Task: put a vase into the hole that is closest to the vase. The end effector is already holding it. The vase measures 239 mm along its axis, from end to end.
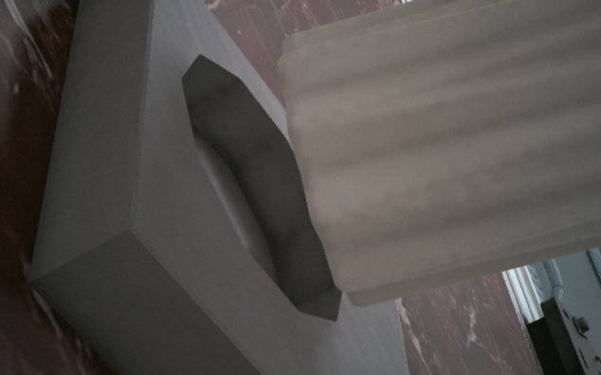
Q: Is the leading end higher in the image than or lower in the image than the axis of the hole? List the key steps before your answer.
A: Leading end at (315, 173), hole at (267, 186)
Gap along the axis ≈ 14.4 mm
Pushed straight in, it lands at (274, 195)
Its miss has a component of 10.8 px toward the bottom of the picture
Scale that way ≈ 3.37 px/mm
Offset = 10.8 / 3.37 = 3.2 mm
So: lower
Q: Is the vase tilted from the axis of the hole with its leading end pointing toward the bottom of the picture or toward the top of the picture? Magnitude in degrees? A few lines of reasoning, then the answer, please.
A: Leading end at (315, 173)
50 mm back along its center line: (481, 129)
If it were straight, that would be at (466, 94)
The difference has a component of 39.1 px toward the bottom of the picture
At about 3.49 px/mm, that's 39.1 / 3.49 = 11.2 mm
Its rear end leans asin(11.2 / 50) = 13° that way, so its leading end points toward the top of the picture
So: up, 13 deg
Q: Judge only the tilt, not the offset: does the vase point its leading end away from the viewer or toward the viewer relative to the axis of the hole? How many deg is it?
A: toward, 8 deg
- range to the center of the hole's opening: 37.8 cm
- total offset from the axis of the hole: 3.7 mm
